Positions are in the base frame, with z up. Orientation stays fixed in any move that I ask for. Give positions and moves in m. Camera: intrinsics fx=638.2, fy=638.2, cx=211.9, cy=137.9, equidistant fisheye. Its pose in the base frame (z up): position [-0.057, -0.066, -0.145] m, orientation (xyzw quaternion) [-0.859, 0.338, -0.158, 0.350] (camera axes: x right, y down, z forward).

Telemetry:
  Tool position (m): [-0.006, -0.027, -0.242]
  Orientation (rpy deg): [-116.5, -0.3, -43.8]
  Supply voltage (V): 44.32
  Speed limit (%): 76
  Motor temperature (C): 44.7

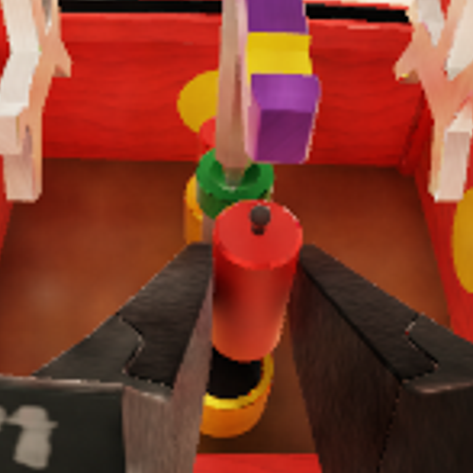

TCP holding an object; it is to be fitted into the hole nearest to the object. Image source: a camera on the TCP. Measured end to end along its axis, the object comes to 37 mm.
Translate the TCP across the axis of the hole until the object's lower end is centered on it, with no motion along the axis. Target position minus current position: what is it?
[-0.003, 0.001, 0.000]
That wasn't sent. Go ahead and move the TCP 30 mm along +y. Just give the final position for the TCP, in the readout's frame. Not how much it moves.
[-0.006, 0.003, -0.242]
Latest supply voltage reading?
44.32 V
